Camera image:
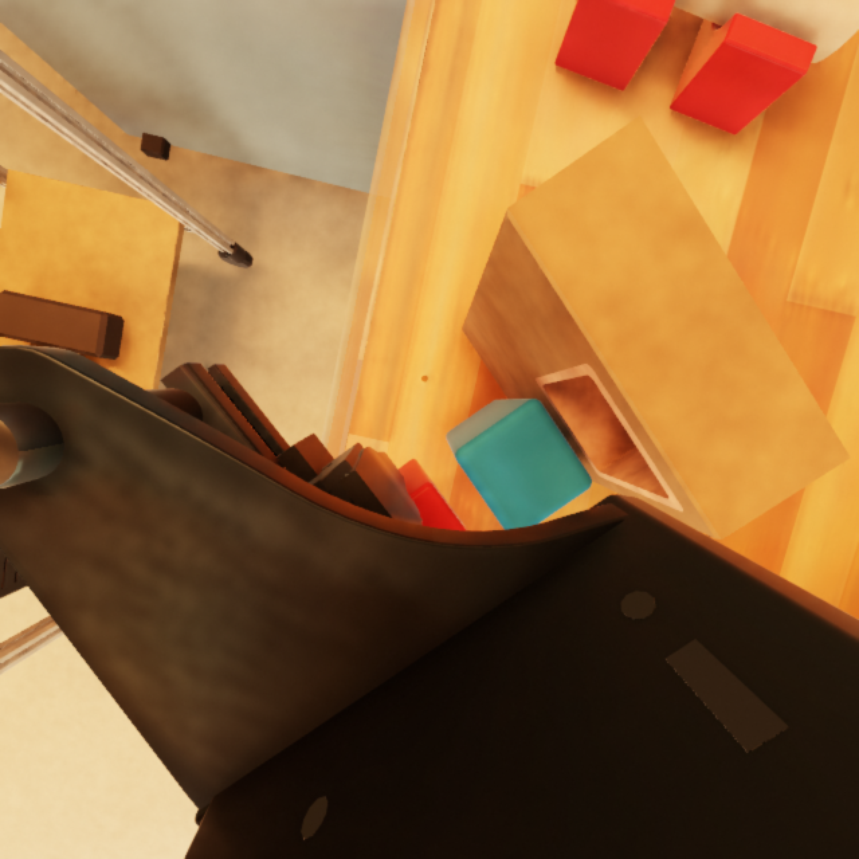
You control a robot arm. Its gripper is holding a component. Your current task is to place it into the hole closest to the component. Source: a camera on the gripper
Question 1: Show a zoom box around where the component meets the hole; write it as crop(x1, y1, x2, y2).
crop(380, 190, 840, 650)
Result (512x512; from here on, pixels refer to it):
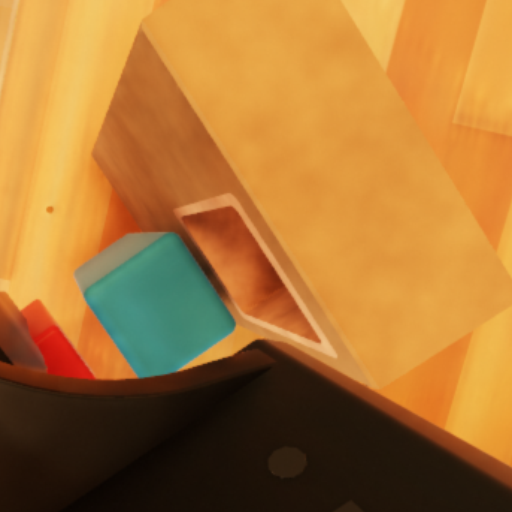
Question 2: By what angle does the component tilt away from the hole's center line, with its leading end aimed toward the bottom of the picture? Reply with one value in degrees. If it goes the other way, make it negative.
-4
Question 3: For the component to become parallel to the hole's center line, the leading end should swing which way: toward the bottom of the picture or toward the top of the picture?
Down
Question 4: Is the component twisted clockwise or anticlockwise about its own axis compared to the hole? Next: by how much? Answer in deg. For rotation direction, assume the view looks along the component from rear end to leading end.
7° clockwise
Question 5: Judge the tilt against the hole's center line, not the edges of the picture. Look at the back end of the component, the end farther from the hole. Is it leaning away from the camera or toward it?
Toward it
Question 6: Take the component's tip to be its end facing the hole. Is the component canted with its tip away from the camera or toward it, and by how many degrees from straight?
Tip away from the camera, 5°
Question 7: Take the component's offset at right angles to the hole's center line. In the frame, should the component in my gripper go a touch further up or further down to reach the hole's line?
down
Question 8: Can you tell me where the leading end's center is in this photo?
(83, 359)
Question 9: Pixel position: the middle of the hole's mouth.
(239, 269)
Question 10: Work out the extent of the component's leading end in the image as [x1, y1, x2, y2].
[37, 295, 144, 444]
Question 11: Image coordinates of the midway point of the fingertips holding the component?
(28, 385)
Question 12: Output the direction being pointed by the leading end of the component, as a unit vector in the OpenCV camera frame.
[0.80, -0.59, 0.06]
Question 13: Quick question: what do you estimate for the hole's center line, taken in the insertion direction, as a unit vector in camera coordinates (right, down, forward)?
[0.83, -0.56, -0.04]
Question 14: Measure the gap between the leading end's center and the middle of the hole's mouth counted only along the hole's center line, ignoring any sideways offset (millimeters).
38
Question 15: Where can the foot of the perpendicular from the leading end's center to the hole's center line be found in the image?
(89, 368)
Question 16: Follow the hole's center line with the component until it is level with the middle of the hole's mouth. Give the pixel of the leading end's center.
(232, 260)
